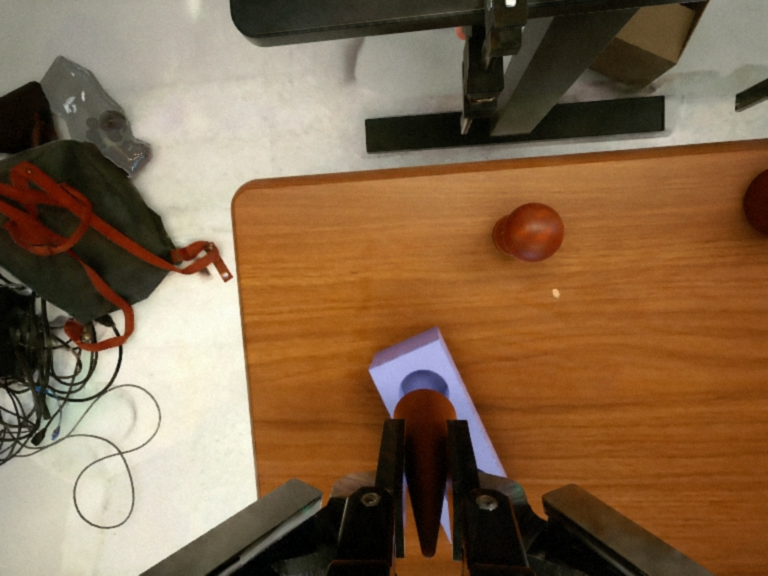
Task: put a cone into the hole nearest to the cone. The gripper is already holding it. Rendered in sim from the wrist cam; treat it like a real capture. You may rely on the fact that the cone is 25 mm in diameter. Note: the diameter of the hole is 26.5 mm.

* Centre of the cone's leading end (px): (424, 419)
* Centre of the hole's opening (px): (423, 394)
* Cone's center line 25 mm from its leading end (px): (425, 449)
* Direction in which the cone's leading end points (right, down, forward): [0.08, -0.11, 0.99]
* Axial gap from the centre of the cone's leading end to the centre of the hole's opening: 56.6 mm
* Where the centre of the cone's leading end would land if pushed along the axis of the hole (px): (424, 377)
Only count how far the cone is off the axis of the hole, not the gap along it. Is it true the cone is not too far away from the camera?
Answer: Yes
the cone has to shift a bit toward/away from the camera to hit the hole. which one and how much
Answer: away, 9.1 mm
